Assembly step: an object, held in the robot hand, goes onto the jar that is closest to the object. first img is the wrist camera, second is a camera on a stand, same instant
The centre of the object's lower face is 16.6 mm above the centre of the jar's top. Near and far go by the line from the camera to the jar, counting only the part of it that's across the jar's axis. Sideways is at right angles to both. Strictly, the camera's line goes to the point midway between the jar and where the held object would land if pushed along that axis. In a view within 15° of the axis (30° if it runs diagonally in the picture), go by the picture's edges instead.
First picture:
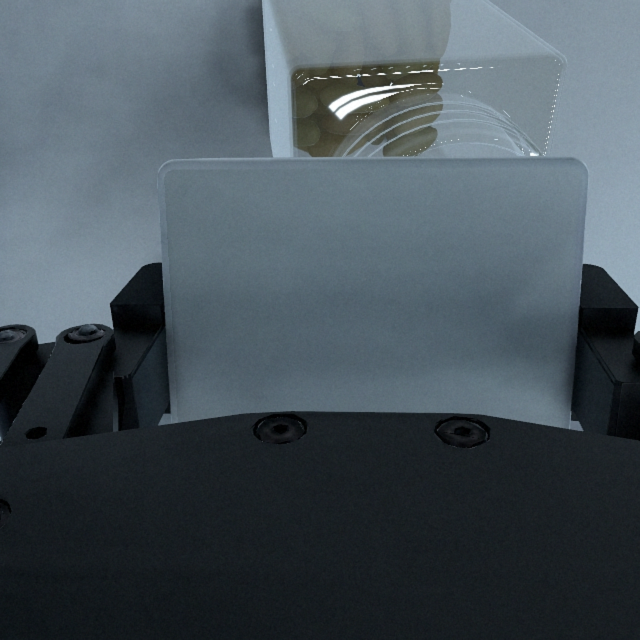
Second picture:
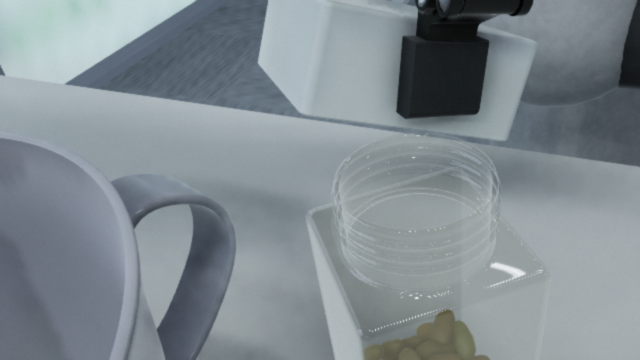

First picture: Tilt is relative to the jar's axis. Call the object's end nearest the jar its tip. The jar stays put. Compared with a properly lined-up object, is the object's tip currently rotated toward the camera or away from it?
The tip is rotated 26° away from the camera.
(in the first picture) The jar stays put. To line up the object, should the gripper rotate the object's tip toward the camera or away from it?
Rotate the tip 26° toward the camera.
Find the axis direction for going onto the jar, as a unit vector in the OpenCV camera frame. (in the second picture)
[0.14, 0.79, 0.60]
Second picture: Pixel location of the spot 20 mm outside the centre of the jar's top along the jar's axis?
[410, 116]
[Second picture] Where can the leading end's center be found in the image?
[371, 98]
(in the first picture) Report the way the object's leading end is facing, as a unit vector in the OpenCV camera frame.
[0.07, -0.23, 0.97]
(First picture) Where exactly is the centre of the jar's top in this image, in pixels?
[451, 248]
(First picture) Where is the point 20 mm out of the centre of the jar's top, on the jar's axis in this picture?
[482, 309]
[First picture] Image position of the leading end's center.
[368, 325]
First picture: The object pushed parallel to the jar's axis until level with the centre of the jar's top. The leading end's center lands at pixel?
[353, 273]
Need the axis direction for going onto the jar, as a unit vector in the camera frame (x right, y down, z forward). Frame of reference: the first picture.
[-0.12, -0.59, 0.80]
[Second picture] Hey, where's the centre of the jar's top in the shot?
[413, 177]
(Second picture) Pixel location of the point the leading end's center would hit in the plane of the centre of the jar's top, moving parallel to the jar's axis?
[376, 146]
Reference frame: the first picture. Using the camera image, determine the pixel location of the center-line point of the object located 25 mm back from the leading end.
[366, 366]
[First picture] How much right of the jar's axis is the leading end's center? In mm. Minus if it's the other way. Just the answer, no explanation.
-19
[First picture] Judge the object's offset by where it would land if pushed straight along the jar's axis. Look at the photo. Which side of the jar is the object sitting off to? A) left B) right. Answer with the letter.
A
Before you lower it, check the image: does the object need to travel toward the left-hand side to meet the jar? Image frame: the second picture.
No
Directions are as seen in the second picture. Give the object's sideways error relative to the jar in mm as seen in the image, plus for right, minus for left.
-10 mm
